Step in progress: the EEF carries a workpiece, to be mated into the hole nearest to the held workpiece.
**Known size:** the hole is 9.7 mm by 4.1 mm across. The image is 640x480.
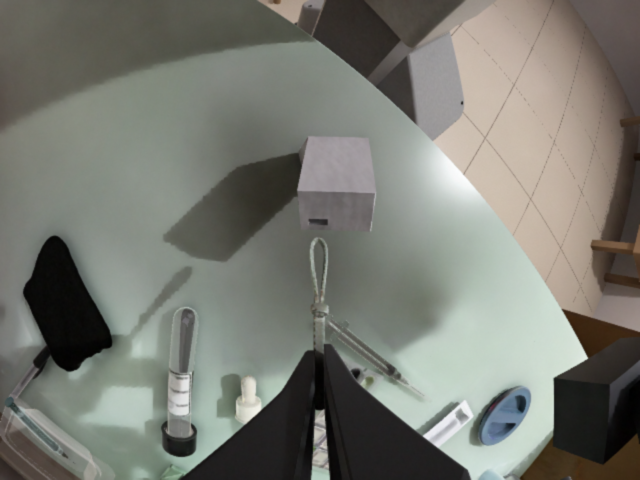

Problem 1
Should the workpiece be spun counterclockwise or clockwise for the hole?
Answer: Counterclockwise
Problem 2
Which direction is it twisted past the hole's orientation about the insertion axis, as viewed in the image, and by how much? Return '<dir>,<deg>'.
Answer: clockwise,12
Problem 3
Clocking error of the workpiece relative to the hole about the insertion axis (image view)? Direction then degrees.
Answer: CW 12 deg
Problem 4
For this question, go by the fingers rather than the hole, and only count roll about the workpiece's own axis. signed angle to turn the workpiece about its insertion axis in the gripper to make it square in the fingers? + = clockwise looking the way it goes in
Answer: -11°
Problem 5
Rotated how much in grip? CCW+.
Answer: -11°
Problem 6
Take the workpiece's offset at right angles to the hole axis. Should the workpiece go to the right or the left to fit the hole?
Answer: It should go to the left.
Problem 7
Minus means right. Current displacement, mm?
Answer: -0.9 mm
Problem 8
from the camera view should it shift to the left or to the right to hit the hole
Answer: to the left
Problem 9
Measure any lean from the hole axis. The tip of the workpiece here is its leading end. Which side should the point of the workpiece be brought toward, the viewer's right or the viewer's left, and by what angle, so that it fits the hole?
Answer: The viewer's right, 4°
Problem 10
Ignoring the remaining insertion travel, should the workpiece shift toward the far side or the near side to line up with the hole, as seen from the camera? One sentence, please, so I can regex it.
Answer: It should shift toward the near side.
